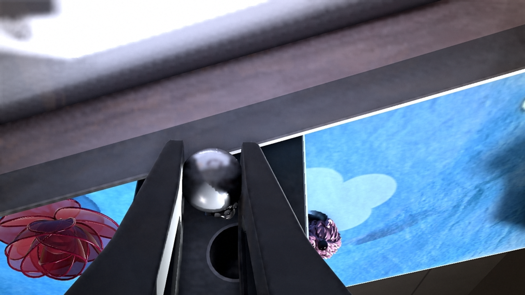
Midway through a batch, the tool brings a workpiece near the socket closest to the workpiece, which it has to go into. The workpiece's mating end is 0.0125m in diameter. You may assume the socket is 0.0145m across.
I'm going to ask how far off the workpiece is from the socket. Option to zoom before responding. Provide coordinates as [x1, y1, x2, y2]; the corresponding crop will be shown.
[140, 85, 350, 295]
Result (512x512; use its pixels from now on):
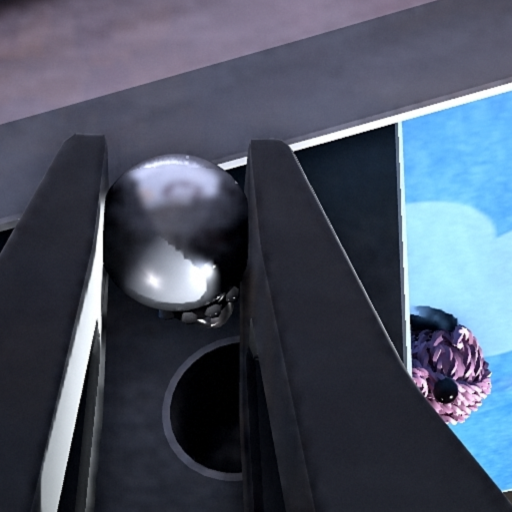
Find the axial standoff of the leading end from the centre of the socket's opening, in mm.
12 mm
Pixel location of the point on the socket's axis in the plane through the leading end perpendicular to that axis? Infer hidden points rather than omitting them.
[219, 349]
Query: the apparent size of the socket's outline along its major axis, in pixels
143 px
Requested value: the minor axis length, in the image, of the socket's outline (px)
127 px
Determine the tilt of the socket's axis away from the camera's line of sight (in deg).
27.1°
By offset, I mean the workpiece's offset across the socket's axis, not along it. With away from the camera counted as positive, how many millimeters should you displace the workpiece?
-3 mm
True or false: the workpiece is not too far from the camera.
False
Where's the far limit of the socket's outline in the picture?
[218, 347]
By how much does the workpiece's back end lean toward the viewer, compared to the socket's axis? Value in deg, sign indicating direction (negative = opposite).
-0.9
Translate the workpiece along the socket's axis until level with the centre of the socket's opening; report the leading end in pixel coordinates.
[233, 382]
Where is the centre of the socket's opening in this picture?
[239, 405]
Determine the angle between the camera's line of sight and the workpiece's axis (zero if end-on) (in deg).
31.9°
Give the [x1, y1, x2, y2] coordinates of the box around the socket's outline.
[170, 342, 310, 473]
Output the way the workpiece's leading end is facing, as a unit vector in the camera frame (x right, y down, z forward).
[0.14, 0.60, 0.78]
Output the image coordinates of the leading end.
[213, 325]
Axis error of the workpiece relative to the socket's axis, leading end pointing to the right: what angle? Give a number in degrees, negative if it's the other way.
1.3
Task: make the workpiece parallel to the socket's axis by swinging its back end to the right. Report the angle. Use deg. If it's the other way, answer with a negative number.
1.3
